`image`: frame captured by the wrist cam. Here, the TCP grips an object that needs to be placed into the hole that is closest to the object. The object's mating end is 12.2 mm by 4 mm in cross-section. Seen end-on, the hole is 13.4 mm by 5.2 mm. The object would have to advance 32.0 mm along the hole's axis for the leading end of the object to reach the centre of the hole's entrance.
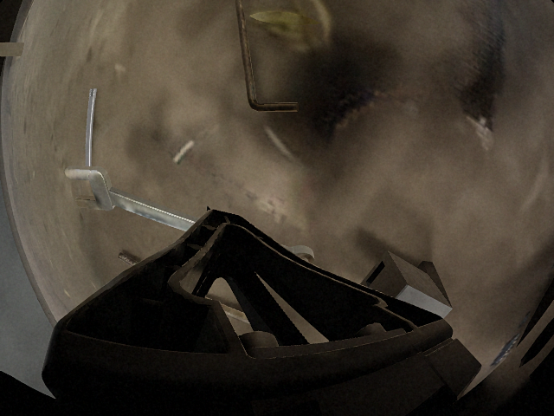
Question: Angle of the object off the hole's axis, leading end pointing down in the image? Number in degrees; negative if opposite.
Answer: -10

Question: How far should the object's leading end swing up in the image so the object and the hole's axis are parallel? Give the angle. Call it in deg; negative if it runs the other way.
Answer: -10

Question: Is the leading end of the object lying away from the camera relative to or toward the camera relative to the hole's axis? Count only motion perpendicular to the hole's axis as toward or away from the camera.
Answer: Toward

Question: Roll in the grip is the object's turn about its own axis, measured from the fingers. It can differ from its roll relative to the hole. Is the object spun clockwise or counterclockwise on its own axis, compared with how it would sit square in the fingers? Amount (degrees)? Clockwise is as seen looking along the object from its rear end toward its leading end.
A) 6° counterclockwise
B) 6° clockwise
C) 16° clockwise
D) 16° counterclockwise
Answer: C

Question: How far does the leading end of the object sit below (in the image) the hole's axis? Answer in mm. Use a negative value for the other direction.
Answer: 8.2

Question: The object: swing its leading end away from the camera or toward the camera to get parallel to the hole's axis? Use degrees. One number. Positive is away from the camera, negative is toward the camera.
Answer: -14

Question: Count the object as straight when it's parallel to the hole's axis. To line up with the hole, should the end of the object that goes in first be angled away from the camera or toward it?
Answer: toward

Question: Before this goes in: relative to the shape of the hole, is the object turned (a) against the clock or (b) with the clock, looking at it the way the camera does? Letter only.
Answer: b

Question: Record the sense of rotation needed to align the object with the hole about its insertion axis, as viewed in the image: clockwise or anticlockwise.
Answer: anticlockwise
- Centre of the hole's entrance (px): (375, 274)
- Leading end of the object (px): (311, 262)
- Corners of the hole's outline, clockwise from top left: (382, 260), (385, 266), (368, 287), (365, 281)
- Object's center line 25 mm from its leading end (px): (257, 246)
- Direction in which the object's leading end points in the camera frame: [0.91, 0.32, 0.28]
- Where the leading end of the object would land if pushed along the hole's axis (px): (369, 290)
